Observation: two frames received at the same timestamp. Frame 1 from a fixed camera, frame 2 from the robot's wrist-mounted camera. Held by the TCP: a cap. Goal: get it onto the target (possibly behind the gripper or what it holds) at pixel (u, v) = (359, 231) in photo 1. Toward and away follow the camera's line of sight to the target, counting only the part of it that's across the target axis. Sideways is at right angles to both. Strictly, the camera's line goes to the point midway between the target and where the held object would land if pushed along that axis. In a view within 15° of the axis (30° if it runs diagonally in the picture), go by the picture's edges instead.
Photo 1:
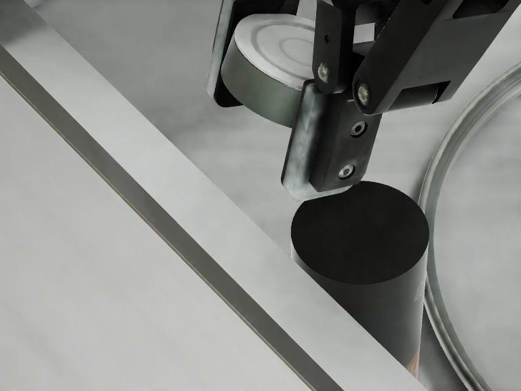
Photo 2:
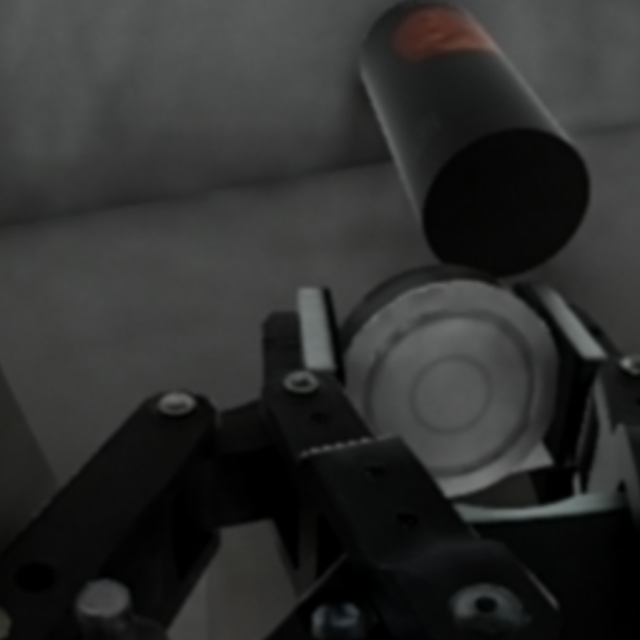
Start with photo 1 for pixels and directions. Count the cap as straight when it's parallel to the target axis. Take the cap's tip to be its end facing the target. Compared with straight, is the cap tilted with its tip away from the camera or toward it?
It's tilted with its tip toward the camera.
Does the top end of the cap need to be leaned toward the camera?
Yes
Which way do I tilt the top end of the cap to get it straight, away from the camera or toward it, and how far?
Toward the camera, 14 degrees
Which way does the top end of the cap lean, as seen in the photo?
Right
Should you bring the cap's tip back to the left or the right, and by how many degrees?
The right, 19°
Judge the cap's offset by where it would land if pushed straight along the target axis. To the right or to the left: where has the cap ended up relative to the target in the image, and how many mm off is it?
To the left, 20 mm
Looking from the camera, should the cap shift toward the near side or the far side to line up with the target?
Near side
